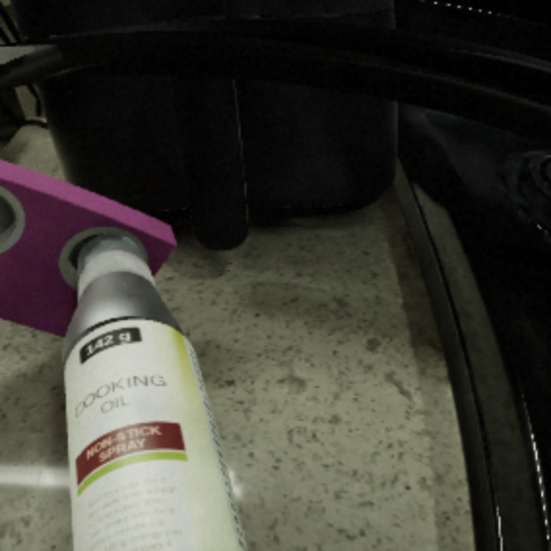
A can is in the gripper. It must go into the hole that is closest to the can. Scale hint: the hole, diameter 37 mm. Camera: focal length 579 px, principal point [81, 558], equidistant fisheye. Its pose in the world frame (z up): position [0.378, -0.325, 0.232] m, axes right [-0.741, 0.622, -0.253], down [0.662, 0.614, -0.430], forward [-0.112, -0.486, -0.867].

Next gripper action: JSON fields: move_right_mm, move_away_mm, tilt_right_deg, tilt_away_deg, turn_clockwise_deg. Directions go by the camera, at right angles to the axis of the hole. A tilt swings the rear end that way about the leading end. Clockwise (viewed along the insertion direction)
{"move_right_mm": -3.5, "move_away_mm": 1.9, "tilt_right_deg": -1, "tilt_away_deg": 4, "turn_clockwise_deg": 0}
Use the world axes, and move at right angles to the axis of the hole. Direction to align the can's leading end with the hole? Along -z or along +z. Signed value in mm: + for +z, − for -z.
-1
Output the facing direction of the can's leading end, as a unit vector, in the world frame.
[-0.59, -0.81, -0.06]
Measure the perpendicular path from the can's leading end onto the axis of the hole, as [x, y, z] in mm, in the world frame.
[3.0, -2.3, -1.4]
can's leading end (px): [110, 260]
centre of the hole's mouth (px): [103, 263]
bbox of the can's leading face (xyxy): [77, 232, 143, 287]
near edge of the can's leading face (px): [106, 232]
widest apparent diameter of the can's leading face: 66 px
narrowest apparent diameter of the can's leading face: 54 px
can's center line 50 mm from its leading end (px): [120, 315]
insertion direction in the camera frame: [-0.04, -0.89, 0.45]
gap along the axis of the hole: 1 mm
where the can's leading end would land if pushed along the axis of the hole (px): [110, 259]
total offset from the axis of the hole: 4 mm
